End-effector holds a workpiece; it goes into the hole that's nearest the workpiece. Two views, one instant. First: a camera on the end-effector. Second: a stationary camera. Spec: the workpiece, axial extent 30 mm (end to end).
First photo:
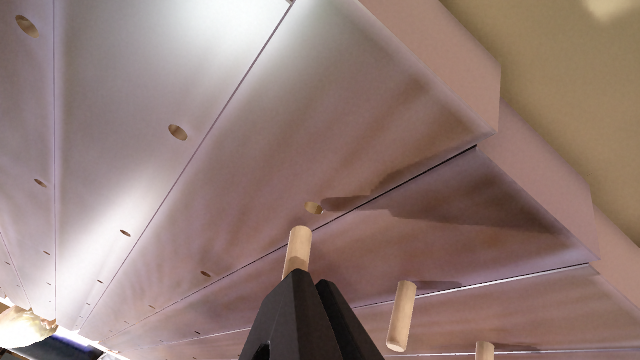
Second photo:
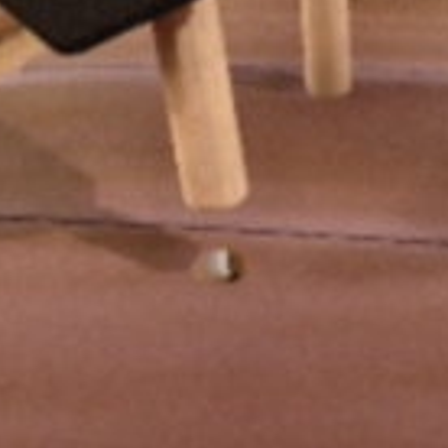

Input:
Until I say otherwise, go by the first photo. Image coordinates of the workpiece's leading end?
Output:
[301, 230]
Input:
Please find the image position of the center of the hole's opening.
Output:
[313, 208]
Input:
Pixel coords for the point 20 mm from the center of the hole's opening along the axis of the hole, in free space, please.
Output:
[285, 273]
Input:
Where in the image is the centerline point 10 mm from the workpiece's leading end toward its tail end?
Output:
[296, 265]
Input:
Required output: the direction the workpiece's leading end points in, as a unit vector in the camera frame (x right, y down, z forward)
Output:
[0.10, -0.77, 0.63]
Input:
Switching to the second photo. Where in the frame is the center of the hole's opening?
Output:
[219, 267]
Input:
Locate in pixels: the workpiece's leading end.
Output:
[217, 201]
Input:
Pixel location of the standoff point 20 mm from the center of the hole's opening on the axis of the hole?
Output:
[197, 68]
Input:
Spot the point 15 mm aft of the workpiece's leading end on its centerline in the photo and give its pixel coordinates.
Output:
[187, 34]
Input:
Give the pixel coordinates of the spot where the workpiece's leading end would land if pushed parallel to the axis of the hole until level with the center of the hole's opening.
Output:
[225, 269]
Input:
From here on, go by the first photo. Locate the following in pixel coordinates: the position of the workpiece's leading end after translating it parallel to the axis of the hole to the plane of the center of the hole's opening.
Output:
[311, 208]
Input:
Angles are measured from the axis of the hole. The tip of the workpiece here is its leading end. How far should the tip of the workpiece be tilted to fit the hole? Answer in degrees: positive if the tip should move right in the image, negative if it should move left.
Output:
+13°
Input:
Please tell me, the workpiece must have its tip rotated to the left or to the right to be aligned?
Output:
To the right.
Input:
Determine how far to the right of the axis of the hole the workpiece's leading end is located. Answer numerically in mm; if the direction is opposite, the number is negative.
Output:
-0.5
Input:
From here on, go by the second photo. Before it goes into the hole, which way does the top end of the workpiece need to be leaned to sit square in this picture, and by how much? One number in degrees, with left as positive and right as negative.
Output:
-4°
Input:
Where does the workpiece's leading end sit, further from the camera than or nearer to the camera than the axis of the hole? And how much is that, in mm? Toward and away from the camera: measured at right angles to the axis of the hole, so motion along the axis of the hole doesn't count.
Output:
nearer, 0.4 mm
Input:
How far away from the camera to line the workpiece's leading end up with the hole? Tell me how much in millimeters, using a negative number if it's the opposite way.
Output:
0.4
